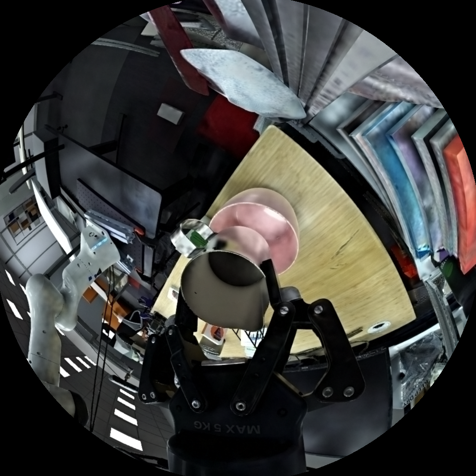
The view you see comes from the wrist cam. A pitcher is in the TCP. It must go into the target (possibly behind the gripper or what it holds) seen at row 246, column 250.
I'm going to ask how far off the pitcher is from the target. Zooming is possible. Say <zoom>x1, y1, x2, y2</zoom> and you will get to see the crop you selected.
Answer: <zoom>130, 110, 370, 350</zoom>
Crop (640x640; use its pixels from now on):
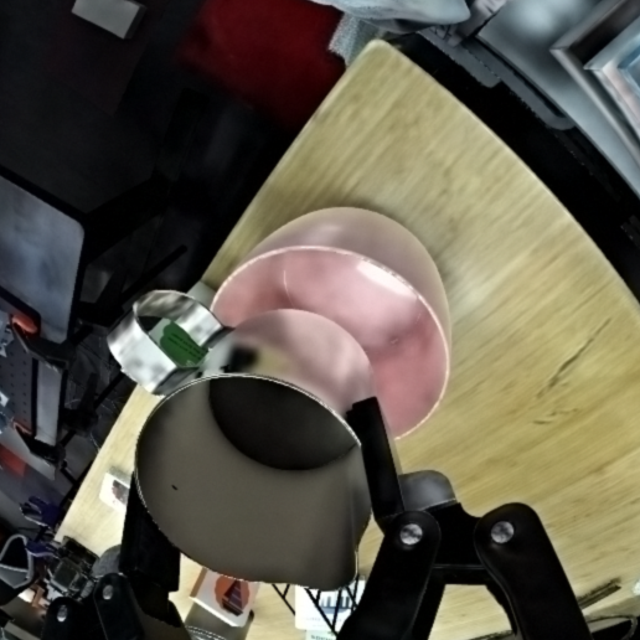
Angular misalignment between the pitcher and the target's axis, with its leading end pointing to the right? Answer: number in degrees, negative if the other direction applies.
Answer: -1
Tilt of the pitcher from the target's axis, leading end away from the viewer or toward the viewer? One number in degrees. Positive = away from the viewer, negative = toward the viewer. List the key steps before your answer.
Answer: If it were straight, the pitcher would be seen about 45° from end-on
It's seen about 21° from end-on
Its back end leans 45 - 21 = 24° toward the viewer, so its leading end points away from the viewer
Answer: 24
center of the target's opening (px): x=322, y=363
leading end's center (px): x=289, y=395
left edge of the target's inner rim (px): x=210, y=317
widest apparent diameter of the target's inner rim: 243 px
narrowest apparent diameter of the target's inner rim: 188 px
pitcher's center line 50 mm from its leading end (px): x=269, y=442
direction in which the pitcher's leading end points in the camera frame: [0.14, -0.21, 0.97]
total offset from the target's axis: 8.5 mm
